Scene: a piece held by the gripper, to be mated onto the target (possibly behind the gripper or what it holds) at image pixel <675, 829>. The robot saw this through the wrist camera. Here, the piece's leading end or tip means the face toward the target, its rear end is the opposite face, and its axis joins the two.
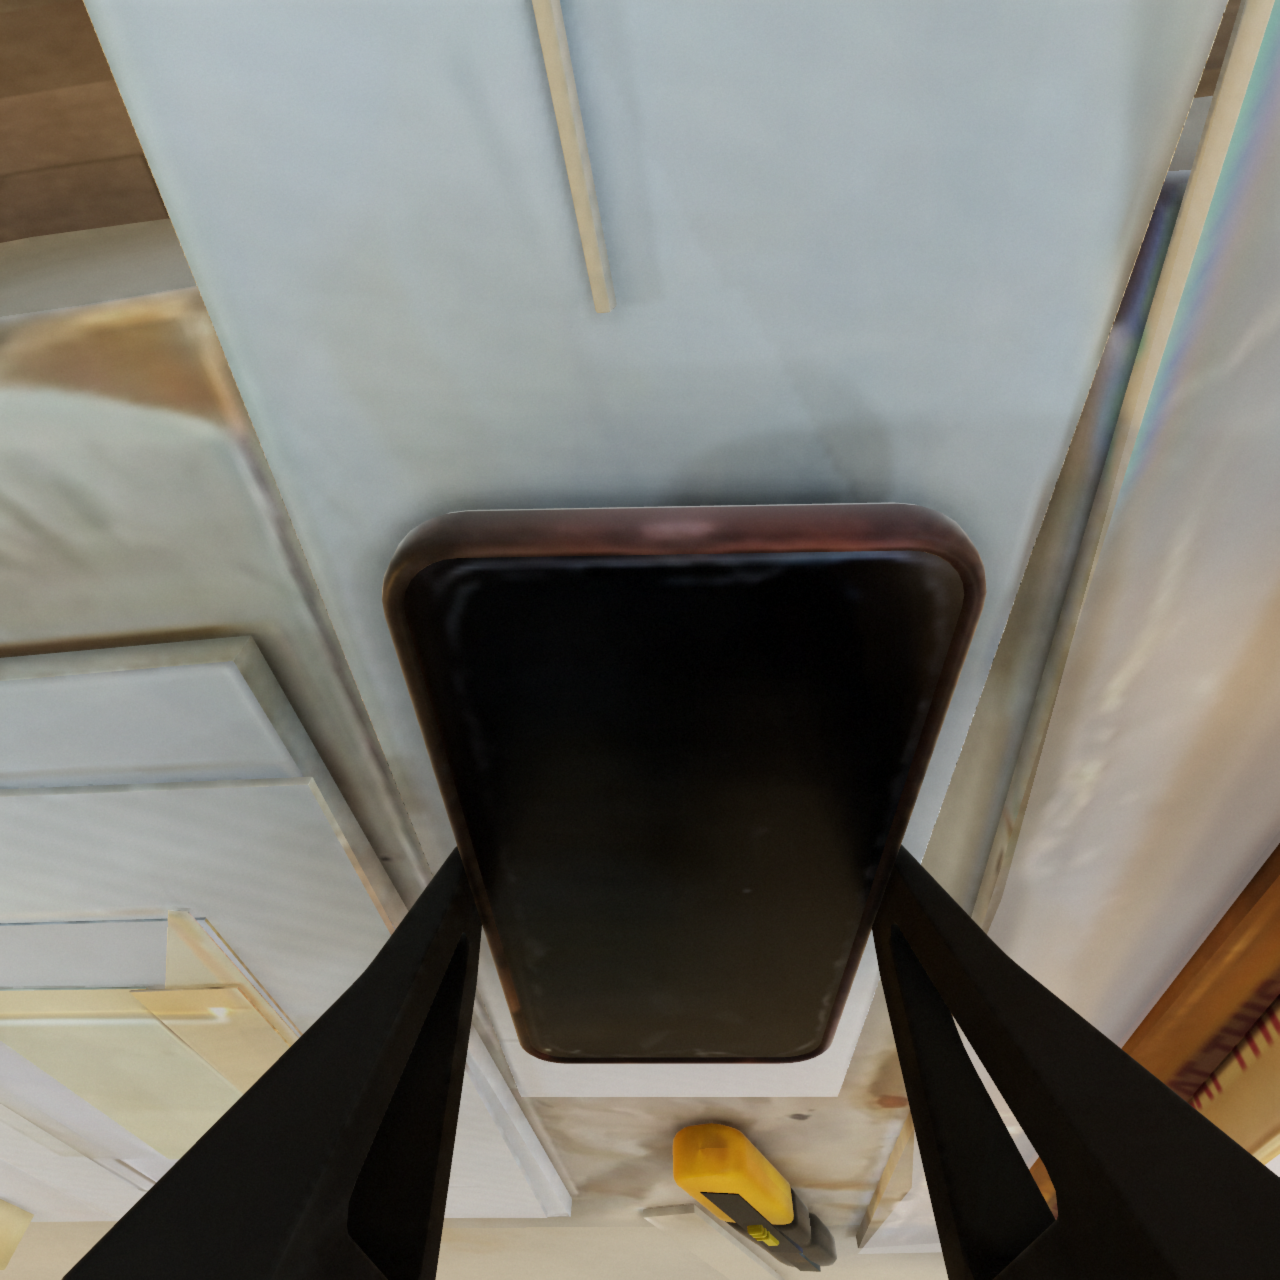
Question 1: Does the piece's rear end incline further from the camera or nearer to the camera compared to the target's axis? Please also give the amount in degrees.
1° further
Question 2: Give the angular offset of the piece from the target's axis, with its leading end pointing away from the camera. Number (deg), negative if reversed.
-1
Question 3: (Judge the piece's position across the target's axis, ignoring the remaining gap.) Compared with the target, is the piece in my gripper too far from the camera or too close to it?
It's too close to the camera.
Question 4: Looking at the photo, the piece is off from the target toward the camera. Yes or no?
Yes
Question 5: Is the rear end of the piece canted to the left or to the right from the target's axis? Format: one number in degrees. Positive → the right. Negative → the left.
1
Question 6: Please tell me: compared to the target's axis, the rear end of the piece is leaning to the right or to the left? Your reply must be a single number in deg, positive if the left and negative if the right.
-1
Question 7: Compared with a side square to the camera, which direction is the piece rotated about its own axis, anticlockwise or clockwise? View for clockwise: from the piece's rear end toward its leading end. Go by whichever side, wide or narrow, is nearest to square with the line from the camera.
clockwise
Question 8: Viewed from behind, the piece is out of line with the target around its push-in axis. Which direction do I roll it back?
Counterclockwise
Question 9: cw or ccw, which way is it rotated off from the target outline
cw
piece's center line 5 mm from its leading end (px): [676, 879]
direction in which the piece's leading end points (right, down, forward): [0.01, -0.64, 0.77]
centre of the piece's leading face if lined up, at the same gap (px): [676, 873]
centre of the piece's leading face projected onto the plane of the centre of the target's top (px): [675, 811]
